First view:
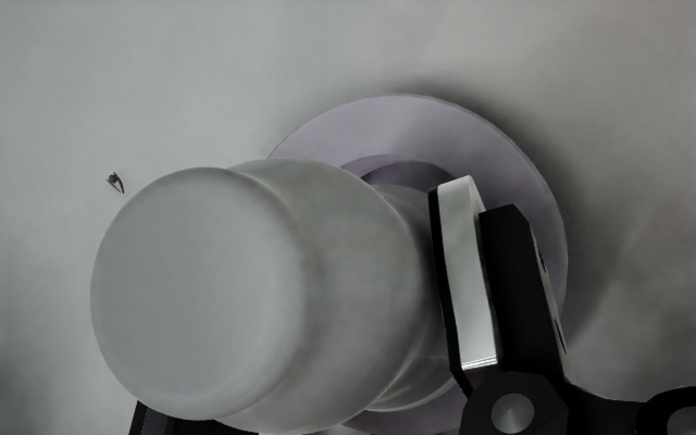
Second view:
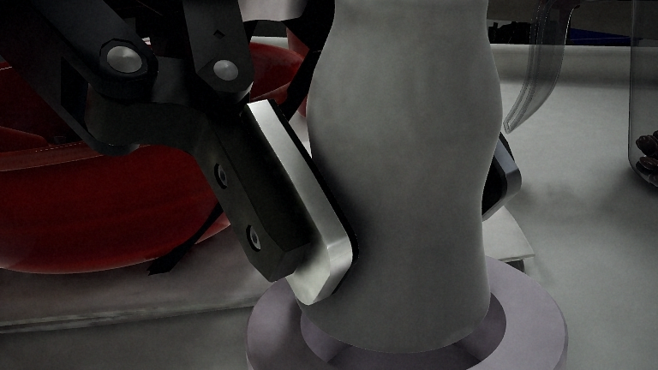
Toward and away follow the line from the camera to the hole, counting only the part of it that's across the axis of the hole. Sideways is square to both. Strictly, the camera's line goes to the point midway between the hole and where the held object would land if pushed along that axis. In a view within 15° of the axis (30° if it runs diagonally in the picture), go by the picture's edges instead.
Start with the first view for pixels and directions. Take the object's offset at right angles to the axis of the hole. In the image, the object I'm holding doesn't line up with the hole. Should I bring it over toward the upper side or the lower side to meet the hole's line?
upper
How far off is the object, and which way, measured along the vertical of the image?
5.4 mm toward the bottom
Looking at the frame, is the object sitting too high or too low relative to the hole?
Too low
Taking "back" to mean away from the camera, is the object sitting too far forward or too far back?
too far back
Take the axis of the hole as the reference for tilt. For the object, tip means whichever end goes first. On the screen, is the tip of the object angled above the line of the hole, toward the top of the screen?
No
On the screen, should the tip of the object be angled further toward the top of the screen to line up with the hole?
Yes
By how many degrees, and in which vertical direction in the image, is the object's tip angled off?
7.5° down
